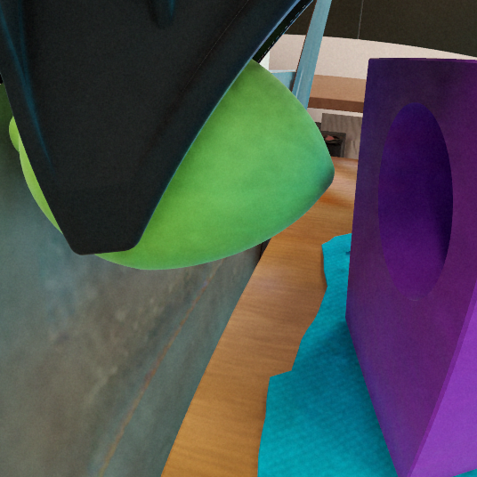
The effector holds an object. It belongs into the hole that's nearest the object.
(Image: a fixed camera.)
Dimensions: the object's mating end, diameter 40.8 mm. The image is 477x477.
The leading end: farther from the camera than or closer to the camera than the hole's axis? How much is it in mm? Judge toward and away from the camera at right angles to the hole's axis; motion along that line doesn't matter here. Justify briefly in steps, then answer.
Leading end at (334, 175), hole at (405, 201)
Gap along the axis ≈ 15.0 mm
Pushed straight in, it lands at (402, 177)
Its miss has a component of 3.4 px farther from the camera
Scale that way ≈ 1.64 px/mm
Offset = 3.4 / 1.64 = 2.1 mm
So: farther, 2.1 mm
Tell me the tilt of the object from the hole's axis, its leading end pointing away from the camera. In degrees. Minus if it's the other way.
4
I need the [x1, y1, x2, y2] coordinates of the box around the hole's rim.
[378, 103, 452, 299]
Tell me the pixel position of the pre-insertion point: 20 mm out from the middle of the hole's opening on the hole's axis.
(310, 201)
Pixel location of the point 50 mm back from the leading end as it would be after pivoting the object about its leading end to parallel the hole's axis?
(104, 176)
